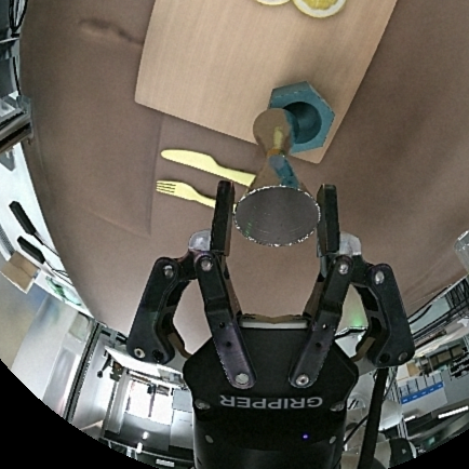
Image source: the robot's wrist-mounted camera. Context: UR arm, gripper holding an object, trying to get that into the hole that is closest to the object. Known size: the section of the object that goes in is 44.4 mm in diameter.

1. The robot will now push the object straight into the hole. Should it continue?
Not yet. Move the object 22.7 mm to the right. Then push it straight in.
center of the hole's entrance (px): (299, 123)
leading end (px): (276, 130)
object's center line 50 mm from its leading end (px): (276, 157)
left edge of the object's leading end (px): (252, 133)
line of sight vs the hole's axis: 24°

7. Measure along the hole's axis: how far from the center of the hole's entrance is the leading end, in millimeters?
Unclear from this far: about 0 to 20 mm. A closer look would help.
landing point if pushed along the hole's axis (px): (275, 126)
